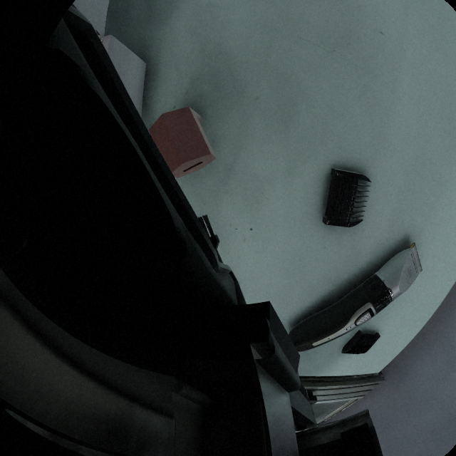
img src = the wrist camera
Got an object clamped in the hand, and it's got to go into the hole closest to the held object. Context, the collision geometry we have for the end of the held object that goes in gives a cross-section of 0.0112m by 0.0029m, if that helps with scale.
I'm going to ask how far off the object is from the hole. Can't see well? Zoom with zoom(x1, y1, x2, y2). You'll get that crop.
zoom(130, 150, 240, 260)
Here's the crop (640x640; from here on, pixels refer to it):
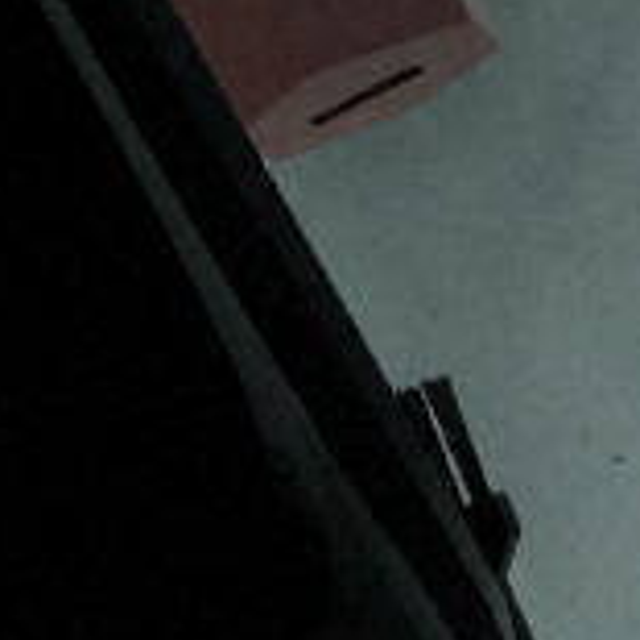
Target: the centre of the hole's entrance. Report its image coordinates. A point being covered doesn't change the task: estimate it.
(365, 96)
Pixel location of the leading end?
(392, 391)
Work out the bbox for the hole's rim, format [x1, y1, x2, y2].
[304, 64, 427, 126]
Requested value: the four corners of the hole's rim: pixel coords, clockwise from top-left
(304, 122), (416, 64), (427, 70), (319, 126)
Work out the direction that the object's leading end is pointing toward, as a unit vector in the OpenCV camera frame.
[-0.39, -0.92, 0.01]
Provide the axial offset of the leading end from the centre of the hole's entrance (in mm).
28.4 mm
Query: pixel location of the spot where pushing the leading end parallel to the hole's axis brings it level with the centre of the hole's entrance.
(274, 123)
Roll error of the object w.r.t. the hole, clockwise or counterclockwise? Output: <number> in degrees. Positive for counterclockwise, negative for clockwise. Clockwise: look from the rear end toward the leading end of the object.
+8.4
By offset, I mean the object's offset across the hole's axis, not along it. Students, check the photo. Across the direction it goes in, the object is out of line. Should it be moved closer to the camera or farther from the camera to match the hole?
Farther
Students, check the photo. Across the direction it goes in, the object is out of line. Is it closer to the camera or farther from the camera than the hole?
Closer
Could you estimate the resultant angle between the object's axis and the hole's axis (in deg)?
4.8°
